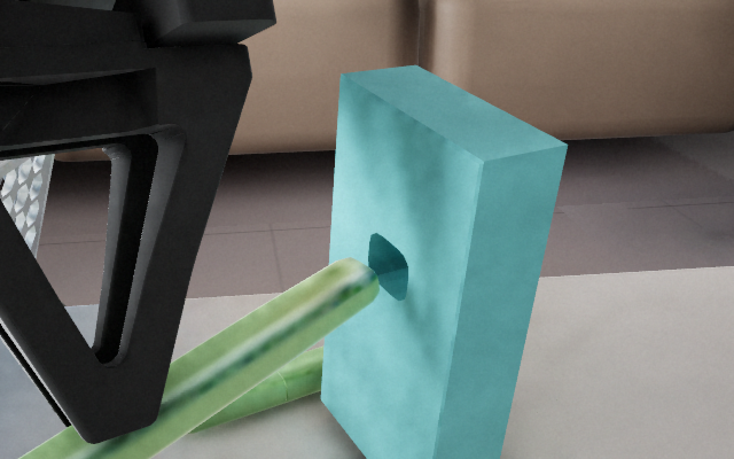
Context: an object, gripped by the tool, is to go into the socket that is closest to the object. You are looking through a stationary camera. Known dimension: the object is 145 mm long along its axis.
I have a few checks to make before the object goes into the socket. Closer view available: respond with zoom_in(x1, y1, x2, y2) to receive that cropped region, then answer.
zoom_in(120, 89, 490, 459)
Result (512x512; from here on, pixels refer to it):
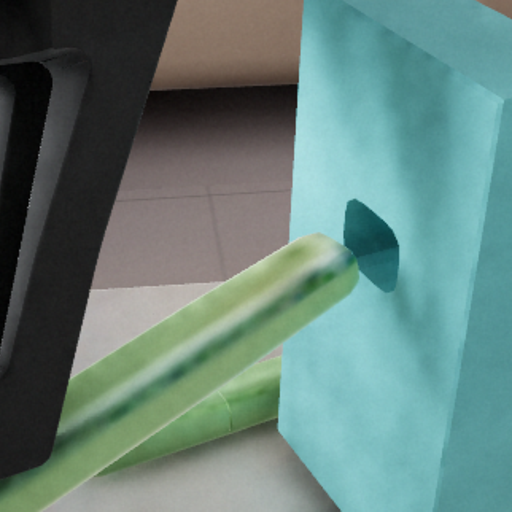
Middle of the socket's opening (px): (370, 245)
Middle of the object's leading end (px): (340, 255)
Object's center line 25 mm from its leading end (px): (235, 324)
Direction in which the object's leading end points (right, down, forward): [0.73, -0.45, 0.52]
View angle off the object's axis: 61°
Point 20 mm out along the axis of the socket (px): (278, 269)
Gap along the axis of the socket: 7.7 mm
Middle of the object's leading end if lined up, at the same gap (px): (336, 254)

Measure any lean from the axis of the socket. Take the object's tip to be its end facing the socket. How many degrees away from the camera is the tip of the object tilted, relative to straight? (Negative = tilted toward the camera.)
2°

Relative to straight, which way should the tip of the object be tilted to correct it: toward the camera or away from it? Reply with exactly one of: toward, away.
toward

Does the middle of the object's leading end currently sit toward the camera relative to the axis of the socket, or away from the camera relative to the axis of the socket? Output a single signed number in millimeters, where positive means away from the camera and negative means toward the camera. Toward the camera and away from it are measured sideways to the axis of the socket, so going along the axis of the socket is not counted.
-1.5

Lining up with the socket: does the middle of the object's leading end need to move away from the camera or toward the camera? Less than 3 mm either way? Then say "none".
none

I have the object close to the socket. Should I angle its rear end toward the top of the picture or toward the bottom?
Top

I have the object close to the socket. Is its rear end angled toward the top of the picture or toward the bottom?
Bottom
